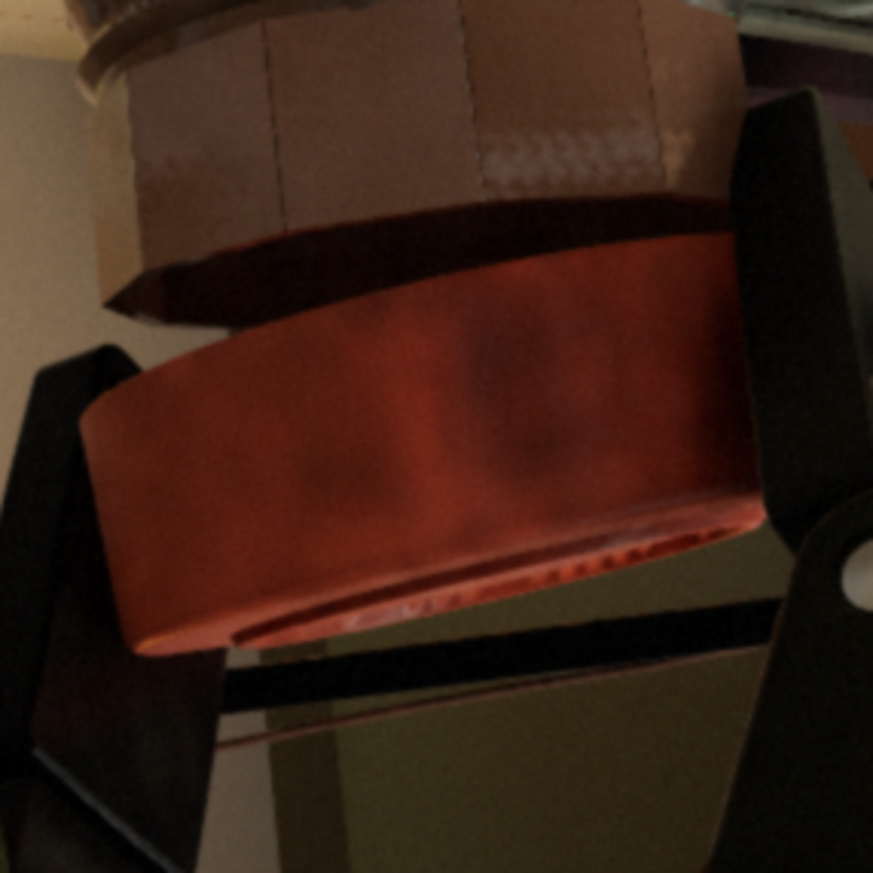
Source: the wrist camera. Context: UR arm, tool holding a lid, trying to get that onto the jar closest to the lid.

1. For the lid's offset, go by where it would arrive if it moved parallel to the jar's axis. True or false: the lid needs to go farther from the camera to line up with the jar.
False
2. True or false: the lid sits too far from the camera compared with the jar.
True
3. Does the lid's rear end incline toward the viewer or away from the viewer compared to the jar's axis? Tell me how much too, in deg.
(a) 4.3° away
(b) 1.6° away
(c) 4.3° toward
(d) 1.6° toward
d
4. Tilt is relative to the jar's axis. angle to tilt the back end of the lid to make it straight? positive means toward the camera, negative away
-1.6°
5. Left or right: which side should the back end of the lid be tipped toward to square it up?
Left
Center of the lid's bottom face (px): (449, 343)
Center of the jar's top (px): (441, 270)
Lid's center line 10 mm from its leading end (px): (479, 473)
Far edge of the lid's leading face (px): (456, 392)
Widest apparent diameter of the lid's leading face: 752 px
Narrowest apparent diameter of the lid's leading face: 119 px
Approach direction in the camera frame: [-0.13, -0.96, 0.26]
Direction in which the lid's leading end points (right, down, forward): [-0.23, -0.93, 0.28]
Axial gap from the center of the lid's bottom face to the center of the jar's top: 5.0 mm
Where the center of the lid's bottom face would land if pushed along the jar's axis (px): (441, 278)
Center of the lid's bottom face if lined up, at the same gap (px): (449, 337)
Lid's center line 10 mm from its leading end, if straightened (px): (466, 476)
